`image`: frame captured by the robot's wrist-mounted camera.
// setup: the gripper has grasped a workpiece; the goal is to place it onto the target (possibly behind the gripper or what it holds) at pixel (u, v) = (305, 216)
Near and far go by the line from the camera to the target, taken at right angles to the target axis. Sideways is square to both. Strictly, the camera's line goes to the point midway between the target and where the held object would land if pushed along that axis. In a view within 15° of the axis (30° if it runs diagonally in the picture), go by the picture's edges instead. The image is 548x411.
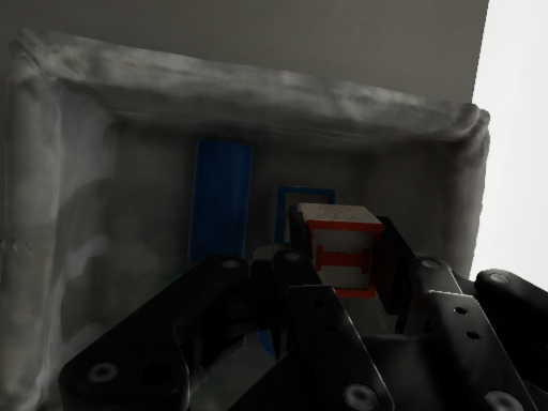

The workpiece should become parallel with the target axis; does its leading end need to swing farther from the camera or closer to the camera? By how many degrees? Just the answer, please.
4° closer
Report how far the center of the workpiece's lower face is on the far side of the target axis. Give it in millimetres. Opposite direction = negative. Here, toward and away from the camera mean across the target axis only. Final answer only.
6.3
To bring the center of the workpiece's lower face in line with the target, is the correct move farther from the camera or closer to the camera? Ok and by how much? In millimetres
6.3 mm closer
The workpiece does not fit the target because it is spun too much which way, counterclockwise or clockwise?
counterclockwise
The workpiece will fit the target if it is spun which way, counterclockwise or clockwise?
clockwise
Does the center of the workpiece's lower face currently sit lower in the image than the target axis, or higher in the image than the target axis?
Lower
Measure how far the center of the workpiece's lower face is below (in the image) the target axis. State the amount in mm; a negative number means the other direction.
4.9
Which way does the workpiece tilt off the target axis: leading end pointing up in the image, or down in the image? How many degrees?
12° up
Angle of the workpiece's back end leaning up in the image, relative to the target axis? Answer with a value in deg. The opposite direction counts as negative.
-12
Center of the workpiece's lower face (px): (328, 237)
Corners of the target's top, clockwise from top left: (278, 185), (336, 189), (331, 247), (273, 244)
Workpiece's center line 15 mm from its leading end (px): (334, 248)
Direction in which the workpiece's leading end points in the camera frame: [-0.03, -0.22, 0.97]
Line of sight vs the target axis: 15°
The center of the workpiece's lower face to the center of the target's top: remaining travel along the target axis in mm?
Hard to tell when looking along the axis: about 18 to 40 mm. A look from the side would settle it.
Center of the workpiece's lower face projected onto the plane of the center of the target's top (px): (312, 230)
